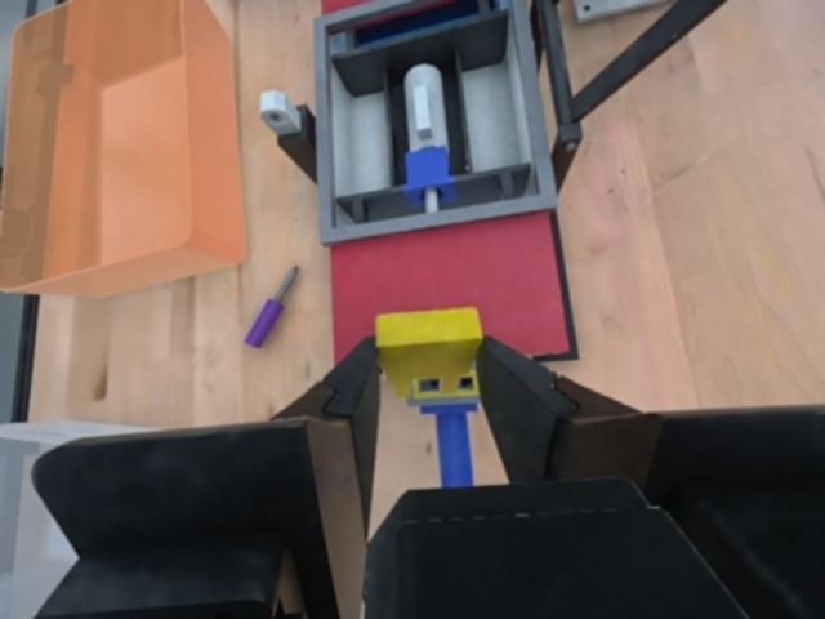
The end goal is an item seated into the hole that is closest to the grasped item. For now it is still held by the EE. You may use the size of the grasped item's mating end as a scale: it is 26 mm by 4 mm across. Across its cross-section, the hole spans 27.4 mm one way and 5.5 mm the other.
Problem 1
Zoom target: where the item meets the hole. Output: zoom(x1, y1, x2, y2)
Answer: zoom(260, 310, 520, 570)
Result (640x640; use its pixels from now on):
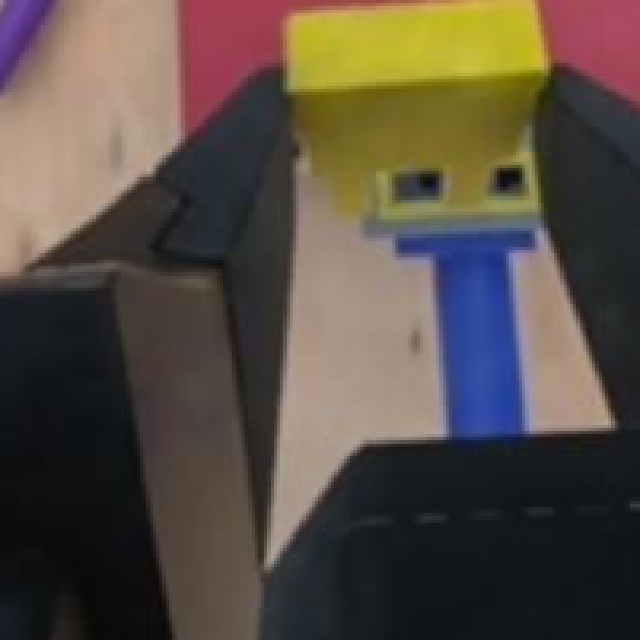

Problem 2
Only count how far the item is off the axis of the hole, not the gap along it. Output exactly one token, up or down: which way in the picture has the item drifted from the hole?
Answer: down
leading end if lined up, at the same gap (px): (438,194)
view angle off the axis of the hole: 8 degrees

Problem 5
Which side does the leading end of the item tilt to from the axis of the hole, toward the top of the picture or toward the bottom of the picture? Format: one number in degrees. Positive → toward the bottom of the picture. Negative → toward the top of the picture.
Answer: 23
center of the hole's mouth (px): (457,184)
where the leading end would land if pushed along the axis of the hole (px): (430,196)
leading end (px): (406,207)

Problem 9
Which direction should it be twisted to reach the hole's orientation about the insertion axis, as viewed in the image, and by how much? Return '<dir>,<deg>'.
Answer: clockwise,3
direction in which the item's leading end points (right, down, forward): [0.02, 0.53, 0.85]

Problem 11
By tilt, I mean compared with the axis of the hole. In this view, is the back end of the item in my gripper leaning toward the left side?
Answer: No

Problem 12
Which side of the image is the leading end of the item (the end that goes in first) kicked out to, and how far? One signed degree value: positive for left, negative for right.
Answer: 10°

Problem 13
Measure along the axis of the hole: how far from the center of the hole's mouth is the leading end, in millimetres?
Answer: Unclear when looking along the axis: probably 20 to 39 mm. A side view would settle it.

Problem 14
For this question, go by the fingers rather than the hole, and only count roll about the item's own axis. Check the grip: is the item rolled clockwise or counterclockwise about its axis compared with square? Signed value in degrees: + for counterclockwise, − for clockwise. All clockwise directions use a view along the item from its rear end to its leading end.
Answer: 2
